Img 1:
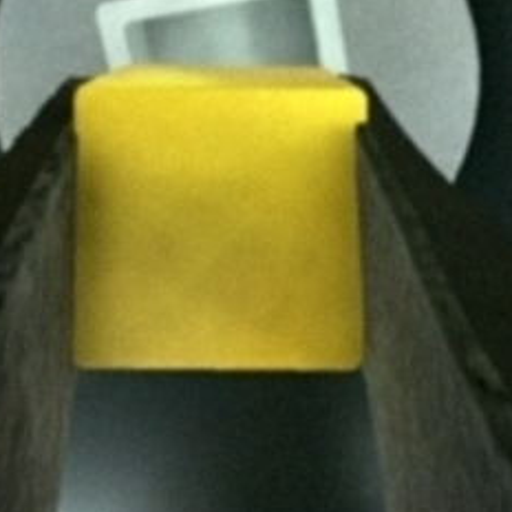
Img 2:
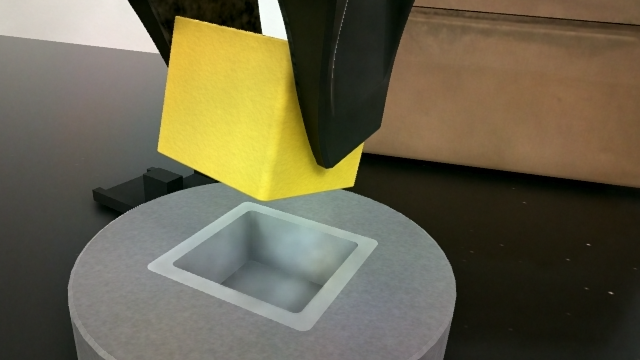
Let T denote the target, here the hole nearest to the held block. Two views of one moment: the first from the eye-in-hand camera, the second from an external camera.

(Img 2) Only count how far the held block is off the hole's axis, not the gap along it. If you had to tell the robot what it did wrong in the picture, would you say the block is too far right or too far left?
I'd say it's too far left.

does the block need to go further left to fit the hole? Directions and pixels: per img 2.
no

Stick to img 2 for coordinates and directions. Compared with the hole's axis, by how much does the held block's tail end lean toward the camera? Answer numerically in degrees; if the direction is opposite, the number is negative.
-8

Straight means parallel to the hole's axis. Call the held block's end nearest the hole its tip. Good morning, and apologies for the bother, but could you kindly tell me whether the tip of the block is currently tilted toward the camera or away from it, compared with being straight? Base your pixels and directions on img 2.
Toward

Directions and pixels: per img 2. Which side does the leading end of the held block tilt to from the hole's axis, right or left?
Left

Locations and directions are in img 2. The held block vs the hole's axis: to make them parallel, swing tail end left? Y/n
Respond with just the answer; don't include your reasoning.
Yes

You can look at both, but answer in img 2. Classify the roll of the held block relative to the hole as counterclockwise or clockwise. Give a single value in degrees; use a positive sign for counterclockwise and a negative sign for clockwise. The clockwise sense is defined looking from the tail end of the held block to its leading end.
-12

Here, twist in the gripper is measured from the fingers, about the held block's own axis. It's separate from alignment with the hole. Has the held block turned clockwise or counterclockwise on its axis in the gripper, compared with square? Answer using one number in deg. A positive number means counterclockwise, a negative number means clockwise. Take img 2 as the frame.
-1

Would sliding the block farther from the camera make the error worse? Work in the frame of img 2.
No

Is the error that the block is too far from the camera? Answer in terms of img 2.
No
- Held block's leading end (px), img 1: x=224, y=169
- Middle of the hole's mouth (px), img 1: x=233, y=92
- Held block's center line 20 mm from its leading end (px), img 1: x=221, y=202
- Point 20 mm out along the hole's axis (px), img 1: x=229, y=130
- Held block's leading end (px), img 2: x=258, y=169
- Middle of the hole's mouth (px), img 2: x=270, y=253
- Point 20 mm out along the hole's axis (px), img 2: x=272, y=186
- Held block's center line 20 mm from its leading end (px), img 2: x=274, y=87
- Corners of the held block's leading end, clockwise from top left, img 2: x=154, y=150, x=255, y=146, x=355, y=186, x=262, y=203
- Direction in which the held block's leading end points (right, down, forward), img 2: [-0.21, 0.94, 0.25]
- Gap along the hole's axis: 25.9 mm
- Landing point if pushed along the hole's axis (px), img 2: x=257, y=259
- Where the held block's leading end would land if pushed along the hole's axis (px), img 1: x=230, y=113
